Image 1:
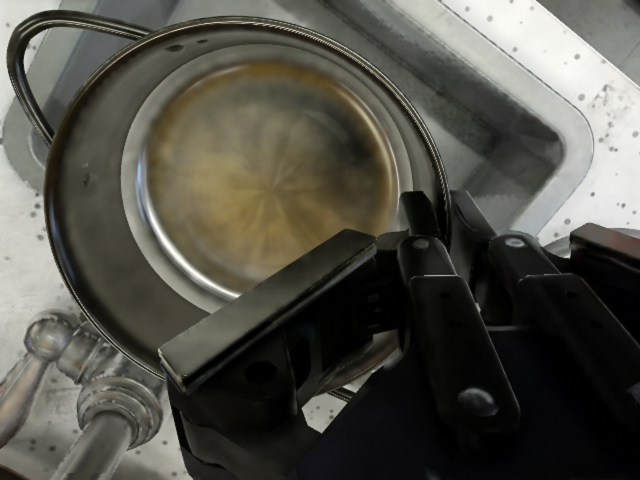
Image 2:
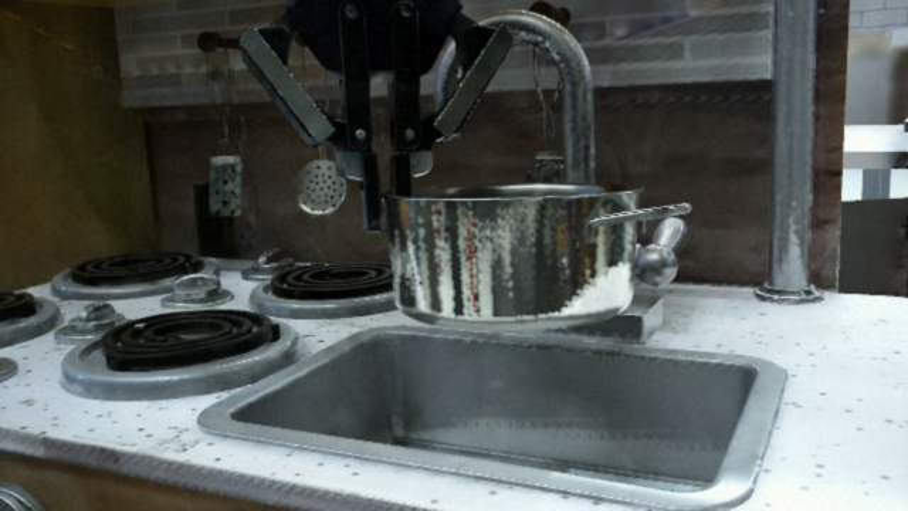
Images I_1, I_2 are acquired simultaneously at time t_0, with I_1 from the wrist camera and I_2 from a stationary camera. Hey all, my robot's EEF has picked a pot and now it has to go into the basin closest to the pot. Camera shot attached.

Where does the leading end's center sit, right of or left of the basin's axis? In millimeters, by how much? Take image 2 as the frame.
6.5 mm right

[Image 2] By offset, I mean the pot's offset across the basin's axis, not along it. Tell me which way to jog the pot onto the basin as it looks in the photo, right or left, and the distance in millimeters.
Left, 6.5 millimeters
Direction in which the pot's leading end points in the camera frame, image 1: [0.03, -0.35, 0.94]
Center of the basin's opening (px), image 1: (296, 149)

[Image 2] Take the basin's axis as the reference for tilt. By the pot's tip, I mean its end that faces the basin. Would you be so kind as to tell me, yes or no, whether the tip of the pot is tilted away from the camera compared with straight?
No

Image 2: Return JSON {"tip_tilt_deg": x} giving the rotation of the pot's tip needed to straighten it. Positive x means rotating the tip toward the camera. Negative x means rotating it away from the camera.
{"tip_tilt_deg": -4}
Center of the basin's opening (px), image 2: (502, 390)
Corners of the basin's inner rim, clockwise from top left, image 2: (215, 419), (383, 330), (761, 364), (710, 495)
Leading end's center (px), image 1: (270, 189)
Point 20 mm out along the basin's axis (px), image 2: (501, 351)
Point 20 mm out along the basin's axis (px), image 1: (294, 154)

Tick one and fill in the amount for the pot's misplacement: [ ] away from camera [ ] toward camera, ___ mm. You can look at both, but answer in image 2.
Away from camera, 15.0 mm
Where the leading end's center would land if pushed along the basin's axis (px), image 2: (515, 380)

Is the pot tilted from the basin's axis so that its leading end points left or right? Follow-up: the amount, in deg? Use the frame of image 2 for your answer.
1° left
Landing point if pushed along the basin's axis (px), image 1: (278, 176)
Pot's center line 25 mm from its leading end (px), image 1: (262, 205)
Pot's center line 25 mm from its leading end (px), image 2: (512, 263)
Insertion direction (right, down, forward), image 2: [0.04, 0.98, 0.19]
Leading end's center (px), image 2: (513, 312)

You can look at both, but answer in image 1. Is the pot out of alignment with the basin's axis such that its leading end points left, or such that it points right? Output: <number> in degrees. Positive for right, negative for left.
+1
